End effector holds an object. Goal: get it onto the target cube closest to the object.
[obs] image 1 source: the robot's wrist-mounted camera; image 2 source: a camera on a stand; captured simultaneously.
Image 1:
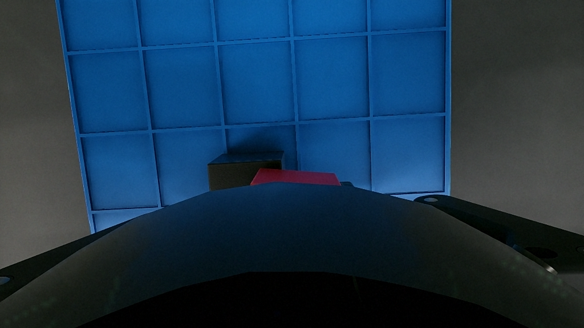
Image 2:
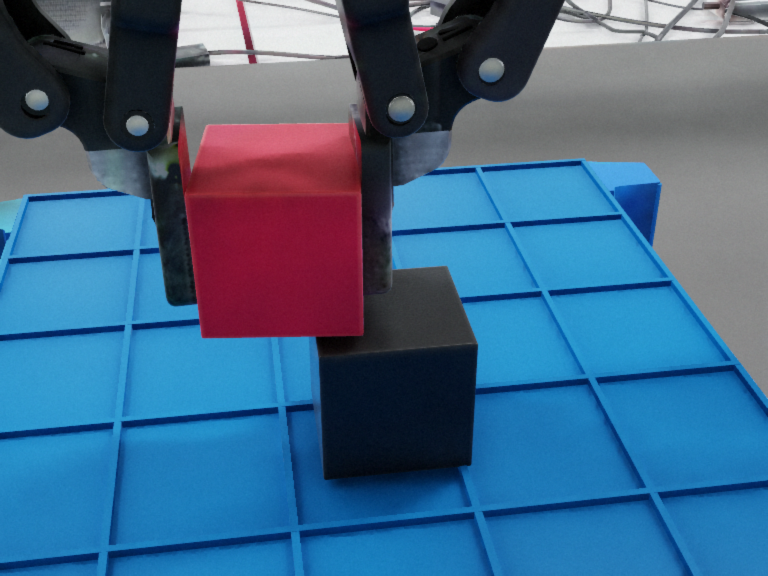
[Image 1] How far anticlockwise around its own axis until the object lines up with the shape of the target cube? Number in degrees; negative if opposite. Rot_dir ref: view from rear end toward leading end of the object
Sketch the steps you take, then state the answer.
Across its leading end, its midline runs from (257, 204) to (332, 209)
Matched to the target cube, that would run from (257, 209) to (332, 205)
So it's rolled about 7° clockwise
Answer: 7
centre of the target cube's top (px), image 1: (246, 198)
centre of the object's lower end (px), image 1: (294, 207)
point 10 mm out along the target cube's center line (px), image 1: (243, 204)
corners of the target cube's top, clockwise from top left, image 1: (206, 163), (281, 159), (286, 232), (213, 235)
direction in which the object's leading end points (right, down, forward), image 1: [0.02, -0.15, 0.99]
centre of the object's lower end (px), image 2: (287, 294)
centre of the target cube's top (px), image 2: (387, 307)
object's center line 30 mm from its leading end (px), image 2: (279, 176)
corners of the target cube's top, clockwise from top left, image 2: (304, 274), (448, 264), (479, 344), (318, 357)
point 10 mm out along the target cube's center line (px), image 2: (387, 270)
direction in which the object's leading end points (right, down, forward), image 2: [0.00, 0.85, 0.53]
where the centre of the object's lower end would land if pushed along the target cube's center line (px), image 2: (287, 304)
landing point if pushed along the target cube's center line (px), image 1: (294, 205)
